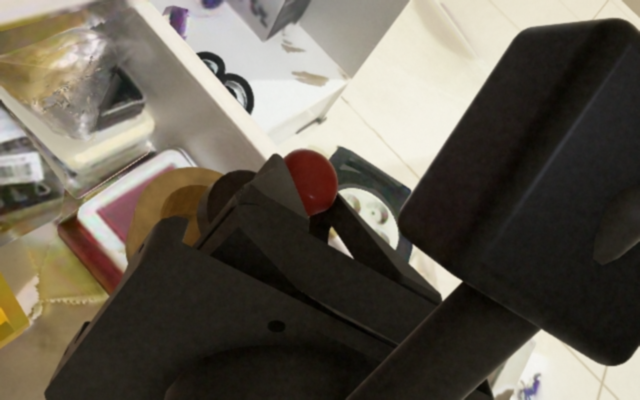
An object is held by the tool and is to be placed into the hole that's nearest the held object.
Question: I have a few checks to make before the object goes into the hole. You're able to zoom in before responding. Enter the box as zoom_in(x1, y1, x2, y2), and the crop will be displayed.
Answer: zoom_in(50, 40, 410, 400)
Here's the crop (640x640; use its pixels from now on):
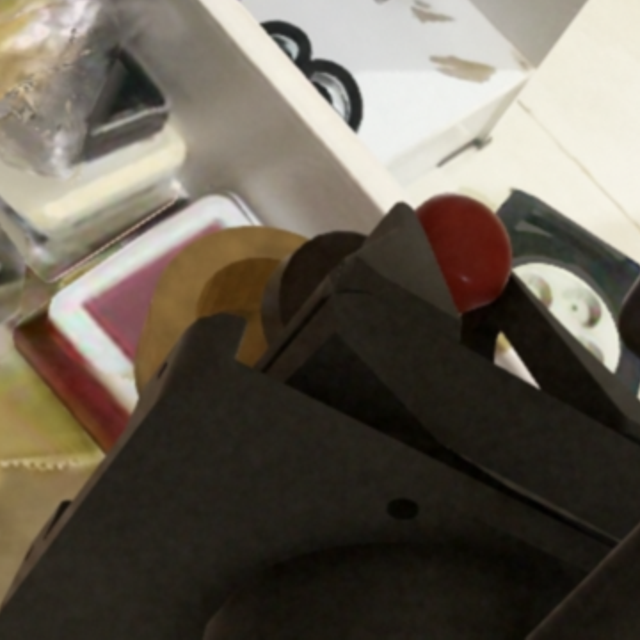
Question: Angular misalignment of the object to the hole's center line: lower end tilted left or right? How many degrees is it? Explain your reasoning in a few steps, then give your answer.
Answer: Lower end at (334, 320)
50 mm back along its center line: (429, 267)
If it were straight, that would be at (400, 224)
The difference has a component of 34.6 px right
At about 4.08 px/mm, that's 34.6 / 4.08 = 8.5 mm
Its top leans asin(8.5 / 50) = 10° that way, so its lower end points left
Answer: Left, 10°
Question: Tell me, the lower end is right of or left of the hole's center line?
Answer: Right
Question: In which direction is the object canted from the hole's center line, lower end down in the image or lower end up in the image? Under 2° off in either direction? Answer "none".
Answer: Up
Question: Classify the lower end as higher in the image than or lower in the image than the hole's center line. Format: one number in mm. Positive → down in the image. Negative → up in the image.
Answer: +17.7
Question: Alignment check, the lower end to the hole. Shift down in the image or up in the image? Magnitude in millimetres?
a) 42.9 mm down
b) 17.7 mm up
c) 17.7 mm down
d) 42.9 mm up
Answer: b
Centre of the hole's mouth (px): (271, 320)
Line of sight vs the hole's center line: 31°
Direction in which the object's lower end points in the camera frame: [-0.58, 0.28, 0.77]
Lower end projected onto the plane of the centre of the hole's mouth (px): (295, 376)
